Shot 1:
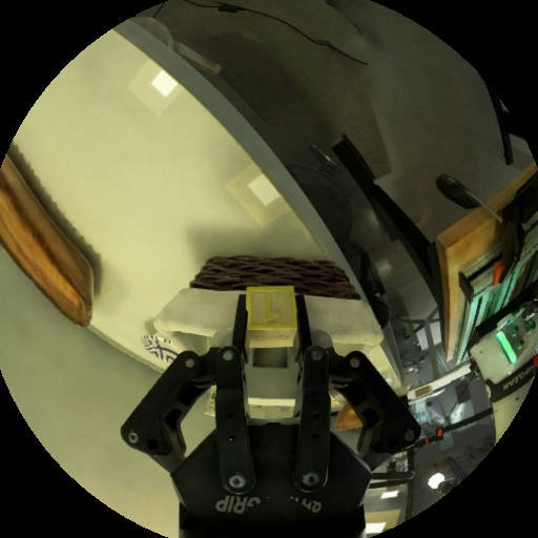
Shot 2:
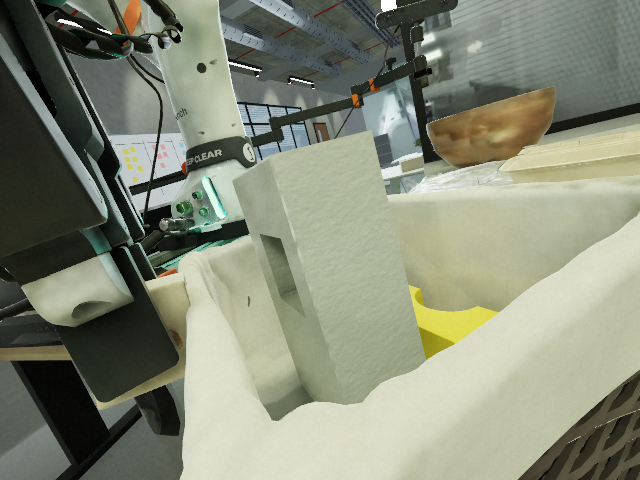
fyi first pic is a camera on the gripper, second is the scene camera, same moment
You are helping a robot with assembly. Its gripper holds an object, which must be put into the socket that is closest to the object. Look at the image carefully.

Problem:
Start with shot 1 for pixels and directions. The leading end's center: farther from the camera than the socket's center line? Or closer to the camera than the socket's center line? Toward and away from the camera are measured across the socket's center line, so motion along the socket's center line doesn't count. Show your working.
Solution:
Shot 1: leading end at (270, 328), socket at (271, 350)
Shot 2: leading end at (194, 314), socket at (280, 272)
Let g be the gap along the axis, d the offset away from shot 1's camera, and s the offset to the right in shot 1
s ≈ -1.9 mm
In shot 1 it looks 15.8 mm out along the axis: 0.4 g + 0.91 d + 0.01 s = 15.8
In shot 2 it looks 34.0 mm out along the axis: 0.97 g + 0.07 d + 0.21 s = 34.0
Solving: g = 35.3 mm, d = 1.9 mm
Final answer: Farther
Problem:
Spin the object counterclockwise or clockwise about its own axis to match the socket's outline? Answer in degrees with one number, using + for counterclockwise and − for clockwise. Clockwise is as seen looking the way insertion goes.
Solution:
-4
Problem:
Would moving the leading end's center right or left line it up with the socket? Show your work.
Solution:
Leading end at (270, 328), socket at (271, 350)
Gap along the axis ≈ 35.1 mm
Pushed straight in, it lands at (269, 348)
Its miss has a component of 2.2 px left
Scale that way ≈ 1.18 px/mm
Offset = 2.2 / 1.18 = 1.9 mm
Final answer: Right
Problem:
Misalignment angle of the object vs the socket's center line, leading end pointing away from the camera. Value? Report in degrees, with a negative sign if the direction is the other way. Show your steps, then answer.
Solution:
Leading end at (270, 328)
30 mm back along its center line: (271, 306)
If it were straight, that would be at (271, 302)
The difference has a component of 3.8 px closer to the camera
At about 1.37 px/mm, that's 3.8 / 1.37 = 2.8 mm
Its back end leans asin(2.8 / 30) = 5° that way, so its leading end points farther from the camera
Final answer: 5
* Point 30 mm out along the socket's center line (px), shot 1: (272, 334)
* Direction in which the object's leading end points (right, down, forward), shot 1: [-0.01, 0.67, 0.74]
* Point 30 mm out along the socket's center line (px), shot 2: (206, 302)
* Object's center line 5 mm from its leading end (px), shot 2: (179, 319)
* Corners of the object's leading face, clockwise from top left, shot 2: (183, 271), (202, 340), (208, 368), (183, 279)
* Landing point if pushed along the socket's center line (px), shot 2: (283, 277)
